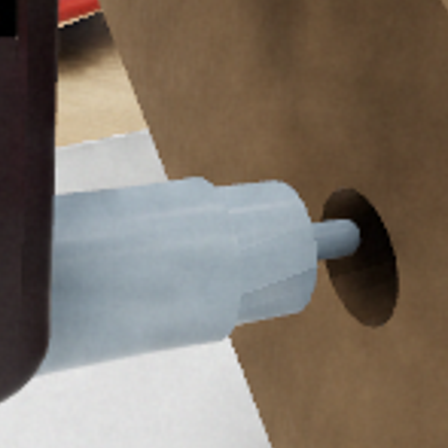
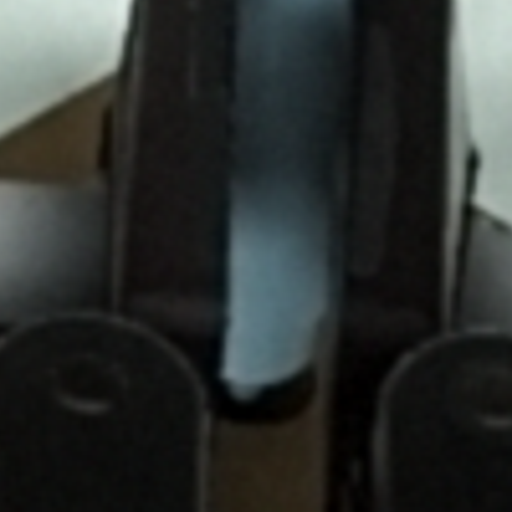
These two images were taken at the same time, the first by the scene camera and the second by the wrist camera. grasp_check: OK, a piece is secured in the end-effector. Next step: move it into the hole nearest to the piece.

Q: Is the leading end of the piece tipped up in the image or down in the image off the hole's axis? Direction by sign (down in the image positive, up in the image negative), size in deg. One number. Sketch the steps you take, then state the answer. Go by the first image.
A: Leading end at (357, 235)
20 mm back along its center line: (105, 274)
If it were straight, that would be at (104, 300)
The difference has a component of 25.0 px up in the image
At about 15.28 px/mm, that's 25.0 / 15.28 = 1.6 mm
Its rear end leans asin(1.6 / 20) = 5° that way, so its leading end points down in the image
=> 5

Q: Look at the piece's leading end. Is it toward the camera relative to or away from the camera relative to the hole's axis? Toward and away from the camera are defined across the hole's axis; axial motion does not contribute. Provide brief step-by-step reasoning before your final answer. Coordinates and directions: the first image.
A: The first image: leading end at (357, 235), hole at (357, 257)
The second image: leading end at (243, 392), hole at (249, 377)
Let g be the gap along the axis, d the offset away from the first image's camera, and s the offset downward in the first image
s ≈ -1.6 mm
In the first image it looks -0.5 mm out along the axis: 0.87 g + 0.49 d + 0.01 s = -0.5
In the second image it looks -0.3 mm across the axis (right is positive): 0.83 d - 0.56 s = -0.3
Solving: g = 0.3 mm, d = -1.4 mm
=> Toward

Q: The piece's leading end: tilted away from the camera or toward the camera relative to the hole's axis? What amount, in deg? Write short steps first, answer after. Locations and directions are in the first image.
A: If it were straight, the piece would be seen about 60° from end-on
It's seen about 57° from end-on
Its rear end leans 60 - 57 = 3° toward the camera, so its leading end points away from the camera
=> 3° away

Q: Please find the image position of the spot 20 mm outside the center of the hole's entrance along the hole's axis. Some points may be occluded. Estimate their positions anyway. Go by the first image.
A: (108, 324)

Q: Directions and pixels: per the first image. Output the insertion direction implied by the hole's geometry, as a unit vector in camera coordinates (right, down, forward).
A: [0.88, -0.16, 0.44]

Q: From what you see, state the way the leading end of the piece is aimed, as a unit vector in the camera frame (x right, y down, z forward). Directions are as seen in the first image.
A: [0.87, -0.06, 0.48]

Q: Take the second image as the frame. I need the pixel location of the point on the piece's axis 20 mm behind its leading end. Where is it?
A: (268, 212)

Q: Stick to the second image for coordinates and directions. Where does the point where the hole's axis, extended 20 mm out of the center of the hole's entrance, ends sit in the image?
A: (279, 180)

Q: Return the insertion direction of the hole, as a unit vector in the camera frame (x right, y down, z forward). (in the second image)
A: [-0.09, 0.82, 0.57]

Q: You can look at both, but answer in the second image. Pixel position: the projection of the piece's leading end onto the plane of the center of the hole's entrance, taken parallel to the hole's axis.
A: (243, 395)

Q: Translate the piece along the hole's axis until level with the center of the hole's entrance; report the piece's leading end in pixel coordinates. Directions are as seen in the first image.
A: (360, 234)

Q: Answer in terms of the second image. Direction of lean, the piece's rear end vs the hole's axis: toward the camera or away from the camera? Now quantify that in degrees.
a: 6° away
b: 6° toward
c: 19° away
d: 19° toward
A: b

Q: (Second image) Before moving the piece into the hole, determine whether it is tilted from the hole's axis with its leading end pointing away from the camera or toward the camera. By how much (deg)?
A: 6° away

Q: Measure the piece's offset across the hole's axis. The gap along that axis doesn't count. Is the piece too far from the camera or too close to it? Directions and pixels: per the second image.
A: Too close to the camera, by 2.1 mm.

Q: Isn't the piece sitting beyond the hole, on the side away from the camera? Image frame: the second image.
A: No
